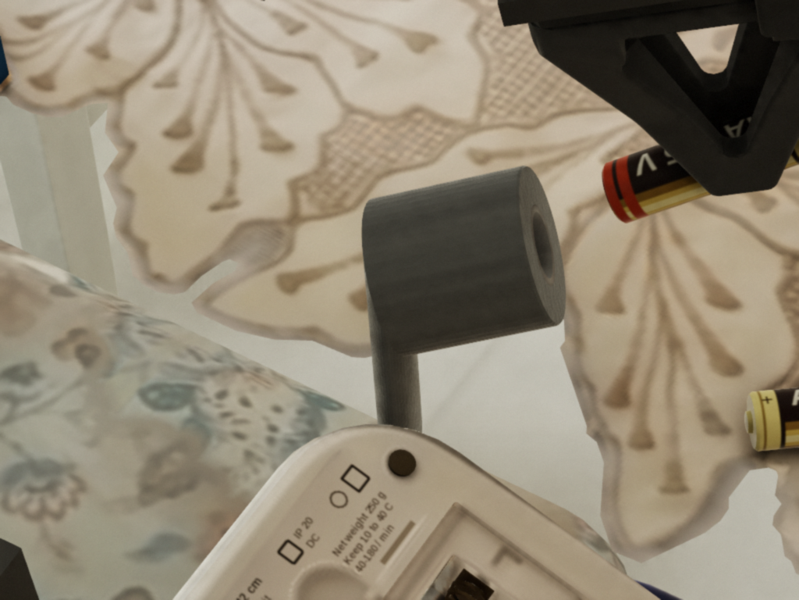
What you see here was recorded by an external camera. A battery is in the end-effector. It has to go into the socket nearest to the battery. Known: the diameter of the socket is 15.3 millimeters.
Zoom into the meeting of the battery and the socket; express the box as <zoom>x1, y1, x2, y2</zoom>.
<zoom>460, 30, 770, 340</zoom>
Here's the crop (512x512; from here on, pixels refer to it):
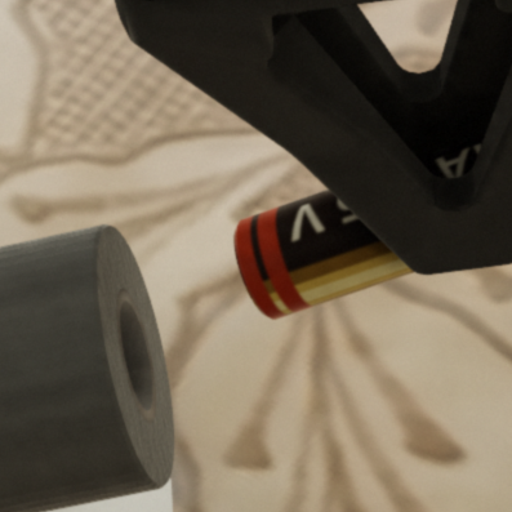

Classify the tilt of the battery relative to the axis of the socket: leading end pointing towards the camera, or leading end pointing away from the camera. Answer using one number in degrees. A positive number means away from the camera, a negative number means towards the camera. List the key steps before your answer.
If it were straight, the battery would be seen about 79° from end-on
It's seen about 73° from end-on
Its tail end leans 79 - 73 = 6° towards the camera, so its leading end points away from the camera
=> 6

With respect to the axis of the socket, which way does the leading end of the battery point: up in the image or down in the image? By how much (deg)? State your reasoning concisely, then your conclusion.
Leading end at (253, 271)
10 mm back along its center line: (321, 247)
If it were straight, that would be at (325, 256)
The difference has a component of 8.7 px up in the image
At about 7.52 px/mm, that's 8.7 / 7.52 = 1.2 mm
Its tail end leans asin(1.2 / 10) = 7° that way, so its leading end points down in the image
=> down, 7°

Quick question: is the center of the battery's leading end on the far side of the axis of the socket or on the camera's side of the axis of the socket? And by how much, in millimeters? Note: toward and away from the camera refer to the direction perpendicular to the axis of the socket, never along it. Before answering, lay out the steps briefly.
Leading end at (253, 271), socket at (136, 355)
Gap along the axis ≈ 19.4 mm
Pushed straight in, it lands at (114, 301)
Its miss has a component of 10.2 px towards the camera
Scale that way ≈ 1.57 px/mm
Offset = 10.2 / 1.57 = 6.5 mm
=> camera's side, 6.5 mm

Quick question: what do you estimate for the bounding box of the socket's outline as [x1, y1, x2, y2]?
[120, 301, 152, 410]

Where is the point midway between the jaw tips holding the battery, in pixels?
(453, 216)

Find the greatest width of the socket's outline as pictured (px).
112 px

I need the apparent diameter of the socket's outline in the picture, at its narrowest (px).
24 px

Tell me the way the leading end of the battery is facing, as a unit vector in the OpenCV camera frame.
[-0.88, 0.30, 0.37]

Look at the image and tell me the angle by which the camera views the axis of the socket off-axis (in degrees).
78°

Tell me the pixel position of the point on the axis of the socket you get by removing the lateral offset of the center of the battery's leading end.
(273, 326)
